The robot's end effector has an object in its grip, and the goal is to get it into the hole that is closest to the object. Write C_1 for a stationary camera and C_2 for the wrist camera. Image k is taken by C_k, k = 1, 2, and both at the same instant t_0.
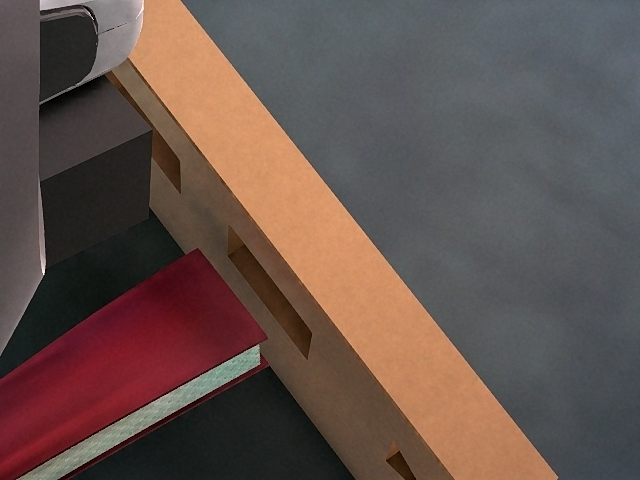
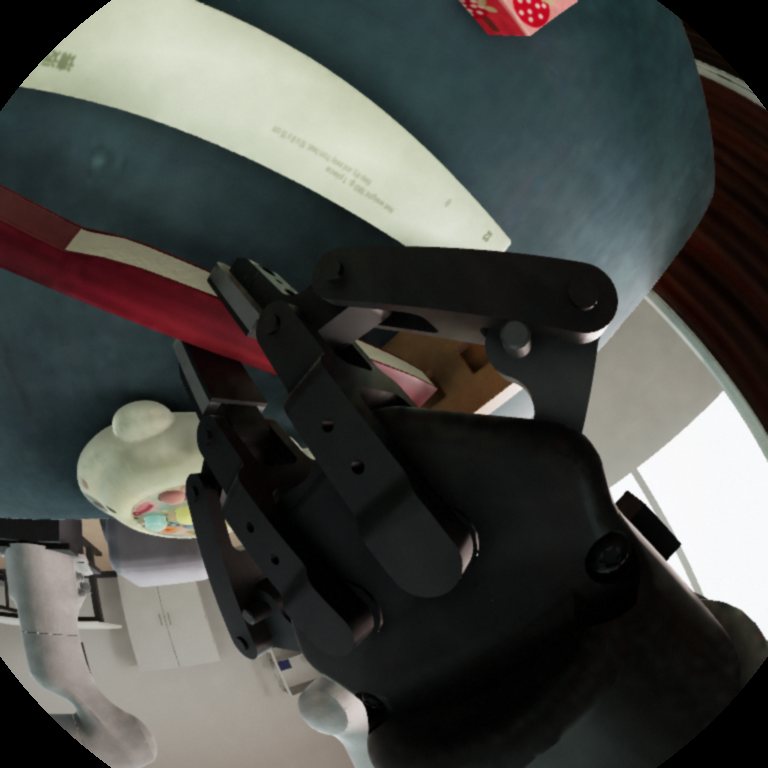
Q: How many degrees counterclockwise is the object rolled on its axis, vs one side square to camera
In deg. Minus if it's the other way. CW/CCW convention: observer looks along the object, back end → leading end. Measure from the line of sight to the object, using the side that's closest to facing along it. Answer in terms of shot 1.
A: 23
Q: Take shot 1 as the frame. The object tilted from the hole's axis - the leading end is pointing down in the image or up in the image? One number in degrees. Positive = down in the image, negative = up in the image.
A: 1
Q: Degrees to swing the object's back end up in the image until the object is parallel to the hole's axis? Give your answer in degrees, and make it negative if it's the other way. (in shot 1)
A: -1
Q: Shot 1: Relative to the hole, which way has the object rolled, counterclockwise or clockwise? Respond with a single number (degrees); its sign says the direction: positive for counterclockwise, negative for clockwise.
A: 8
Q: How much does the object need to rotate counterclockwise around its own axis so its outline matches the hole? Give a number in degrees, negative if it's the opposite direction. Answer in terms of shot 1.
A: -8
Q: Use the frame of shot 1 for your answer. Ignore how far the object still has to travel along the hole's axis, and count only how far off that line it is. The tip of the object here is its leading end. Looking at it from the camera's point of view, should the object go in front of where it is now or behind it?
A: behind
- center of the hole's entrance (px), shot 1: [268, 292]
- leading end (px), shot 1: [234, 306]
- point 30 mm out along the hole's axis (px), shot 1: [176, 354]
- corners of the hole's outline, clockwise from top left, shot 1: [228, 222], [312, 332], [307, 360], [227, 255]
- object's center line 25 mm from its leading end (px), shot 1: [156, 356]
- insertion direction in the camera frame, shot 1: [0.80, -0.54, 0.27]
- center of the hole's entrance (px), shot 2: [417, 398]
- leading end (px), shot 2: [412, 396]
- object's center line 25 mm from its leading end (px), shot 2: [392, 388]
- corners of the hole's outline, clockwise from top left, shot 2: [390, 401], [429, 369], [446, 396], [404, 428]
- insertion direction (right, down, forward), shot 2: [0.57, 0.25, 0.78]
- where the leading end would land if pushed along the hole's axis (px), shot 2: [420, 399]
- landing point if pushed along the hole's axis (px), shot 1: [265, 285]
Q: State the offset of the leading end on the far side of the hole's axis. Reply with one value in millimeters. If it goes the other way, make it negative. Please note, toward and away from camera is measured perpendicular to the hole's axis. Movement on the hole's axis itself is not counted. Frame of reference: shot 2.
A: -3
